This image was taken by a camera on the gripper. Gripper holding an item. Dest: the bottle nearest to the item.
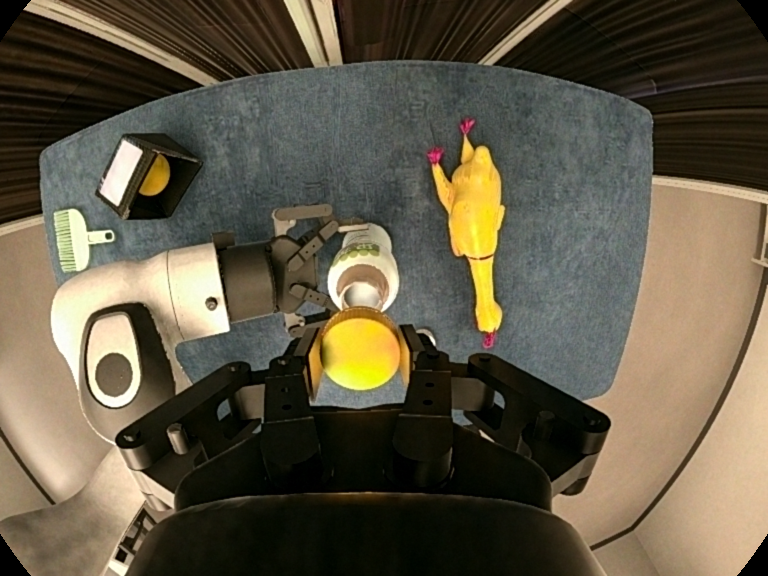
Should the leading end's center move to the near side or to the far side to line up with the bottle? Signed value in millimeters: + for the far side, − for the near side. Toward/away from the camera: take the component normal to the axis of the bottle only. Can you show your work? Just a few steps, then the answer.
Leading end at (360, 341), bottle at (361, 302)
Gap along the axis ≈ 75.8 mm
Pushed straight on, it lands at (362, 291)
Its miss has a component of 11.0 px to the near side
Scale that way ≈ 1.26 px/mm
Offset = 11.0 / 1.26 = 8.7 mm
Answer: +8.7

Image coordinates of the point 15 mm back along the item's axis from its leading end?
(360, 355)

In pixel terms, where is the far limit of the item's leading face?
(359, 373)

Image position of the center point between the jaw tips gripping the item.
(360, 348)

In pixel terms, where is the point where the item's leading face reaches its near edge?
(361, 305)

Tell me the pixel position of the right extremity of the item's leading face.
(398, 342)

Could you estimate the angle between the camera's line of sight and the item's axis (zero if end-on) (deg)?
26 degrees

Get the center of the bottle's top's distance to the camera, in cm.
23.5 cm

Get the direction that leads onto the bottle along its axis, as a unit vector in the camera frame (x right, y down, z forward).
[-0.05, -0.32, 0.94]

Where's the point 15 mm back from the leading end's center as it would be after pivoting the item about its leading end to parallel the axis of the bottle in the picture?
(360, 356)

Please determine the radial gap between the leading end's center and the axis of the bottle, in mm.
8.7 mm
